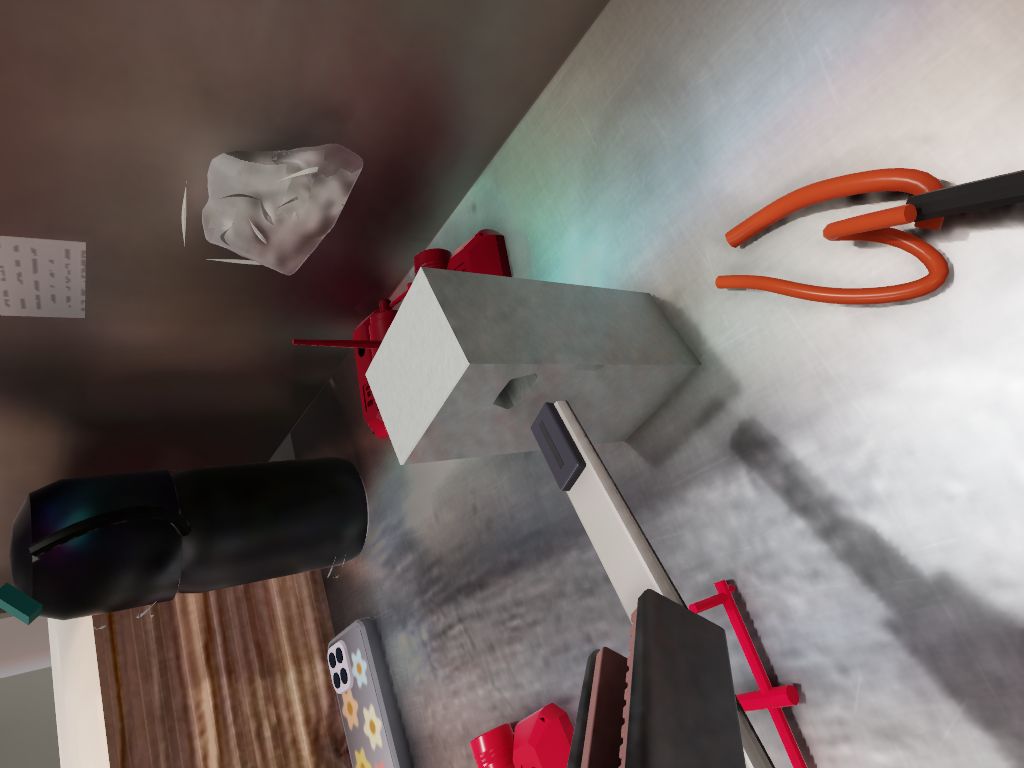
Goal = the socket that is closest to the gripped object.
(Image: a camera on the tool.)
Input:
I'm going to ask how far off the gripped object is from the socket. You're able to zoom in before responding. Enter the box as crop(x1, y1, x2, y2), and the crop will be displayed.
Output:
crop(420, 330, 730, 640)
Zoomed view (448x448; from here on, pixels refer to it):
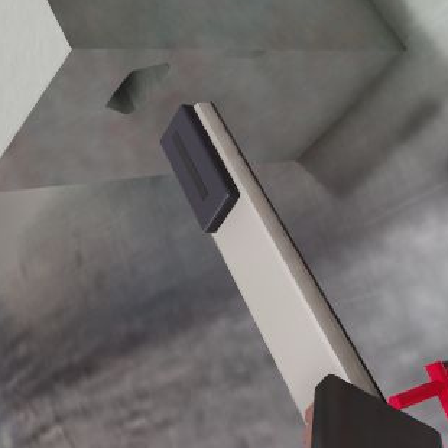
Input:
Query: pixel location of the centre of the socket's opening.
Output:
(135, 89)
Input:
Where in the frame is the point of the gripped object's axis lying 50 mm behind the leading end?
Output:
(277, 304)
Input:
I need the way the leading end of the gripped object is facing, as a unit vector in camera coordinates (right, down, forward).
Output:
[-0.31, -0.64, 0.70]
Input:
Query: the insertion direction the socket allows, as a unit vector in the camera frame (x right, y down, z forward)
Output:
[-0.41, -0.77, 0.49]
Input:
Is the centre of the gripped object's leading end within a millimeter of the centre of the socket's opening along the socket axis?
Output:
No
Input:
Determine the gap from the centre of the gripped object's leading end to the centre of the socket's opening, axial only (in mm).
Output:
14.1 mm
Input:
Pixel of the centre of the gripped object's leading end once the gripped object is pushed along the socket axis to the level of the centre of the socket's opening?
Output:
(157, 76)
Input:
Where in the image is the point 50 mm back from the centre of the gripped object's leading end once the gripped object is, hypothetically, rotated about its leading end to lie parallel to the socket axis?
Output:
(293, 323)
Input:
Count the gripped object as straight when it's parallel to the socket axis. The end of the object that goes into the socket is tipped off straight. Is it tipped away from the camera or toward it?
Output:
away
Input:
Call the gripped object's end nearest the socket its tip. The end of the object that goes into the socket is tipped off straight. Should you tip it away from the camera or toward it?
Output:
toward
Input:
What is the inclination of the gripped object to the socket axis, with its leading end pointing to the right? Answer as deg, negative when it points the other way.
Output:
1
